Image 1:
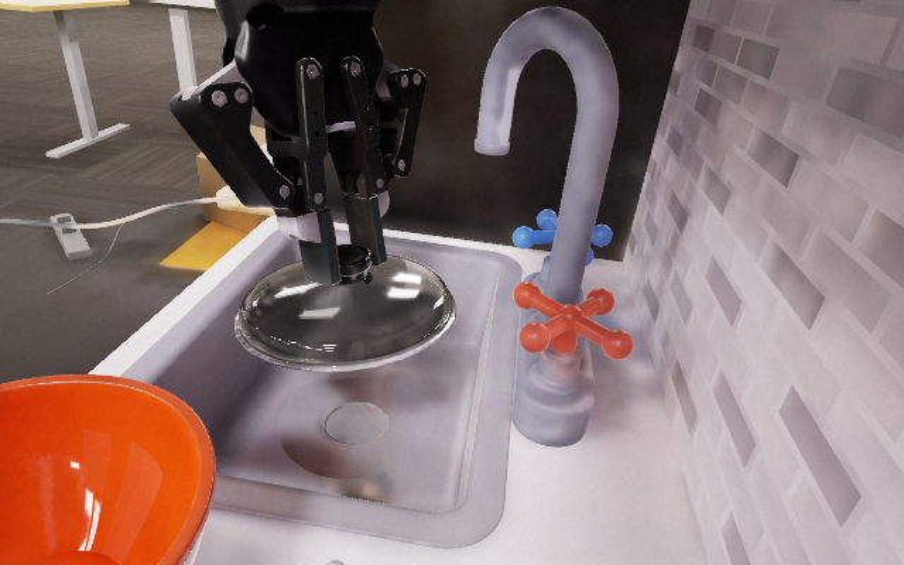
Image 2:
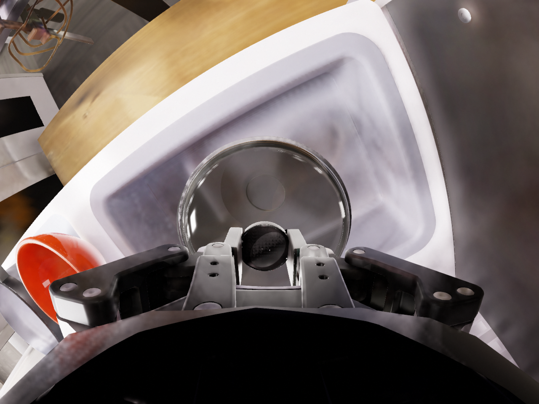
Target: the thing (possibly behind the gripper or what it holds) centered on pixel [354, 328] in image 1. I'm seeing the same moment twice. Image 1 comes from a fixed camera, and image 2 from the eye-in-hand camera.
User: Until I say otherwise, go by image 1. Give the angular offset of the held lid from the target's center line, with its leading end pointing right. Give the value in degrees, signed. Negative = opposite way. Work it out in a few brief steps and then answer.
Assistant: Leading end at [348, 312]
30 mm back along its center line: [344, 263]
If it were straight, that would be at [348, 265]
The difference has a component of 3.9 px left
At about 1.89 px/mm, that's 3.9 / 1.89 = 2.1 mm
Its tail end leans asin(2.1 / 30) = 4° that way, so its leading end points right
So: 4
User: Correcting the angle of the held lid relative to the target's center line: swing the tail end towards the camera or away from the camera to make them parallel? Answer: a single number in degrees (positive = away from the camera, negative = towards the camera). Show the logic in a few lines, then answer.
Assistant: Leading end at [348, 312]
30 mm back along its center line: [344, 263]
If it were straight, that would be at [348, 265]
The difference has a component of 1.9 px away from the camera
At about 0.86 px/mm, that's 1.9 / 0.86 = 2.2 mm
Its tail end leans asin(2.2 / 30) = 4° that way, so its leading end points towards the camera
So: -4
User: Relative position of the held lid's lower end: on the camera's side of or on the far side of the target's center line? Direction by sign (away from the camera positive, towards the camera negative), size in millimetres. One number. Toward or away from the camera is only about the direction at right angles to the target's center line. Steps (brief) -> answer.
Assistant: Image 1: leading end at [348, 312], target at [354, 328]
Image 2: leading end at [264, 225], target at [266, 222]
Let g be the gap along the axis, d the offset away from image 1's camera, and s the offset to the right in image 1
s ≈ -2.8 mm
In image 1 it looks 9.3 mm out along the axis: 0.83 g + 0.56 d = 9.3
In image 2 it looks 2.1 mm out along the axis: 0.45 g - 0.64 d + 0.62 s = 2.1
Solving: g = 10.3 mm, d = 1.3 mm
So: 1.3
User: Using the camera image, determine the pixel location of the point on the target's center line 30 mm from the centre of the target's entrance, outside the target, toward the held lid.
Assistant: [353, 283]
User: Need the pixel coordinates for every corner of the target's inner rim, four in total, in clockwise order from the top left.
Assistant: [295, 232], [503, 261], [468, 518], [84, 450]
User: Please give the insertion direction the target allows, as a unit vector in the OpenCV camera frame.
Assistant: [-0.08, 0.87, 0.49]
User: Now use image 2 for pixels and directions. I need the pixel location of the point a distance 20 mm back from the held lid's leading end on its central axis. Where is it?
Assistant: [264, 237]
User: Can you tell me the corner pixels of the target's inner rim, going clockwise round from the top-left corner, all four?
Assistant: [100, 202], [359, 49], [424, 235], [207, 329]
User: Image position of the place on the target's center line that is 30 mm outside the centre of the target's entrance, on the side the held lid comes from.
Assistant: [266, 244]
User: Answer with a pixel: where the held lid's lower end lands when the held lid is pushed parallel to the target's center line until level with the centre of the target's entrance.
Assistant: [265, 218]
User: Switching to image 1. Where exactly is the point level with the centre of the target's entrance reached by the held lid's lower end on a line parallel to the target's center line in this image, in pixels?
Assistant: [349, 327]
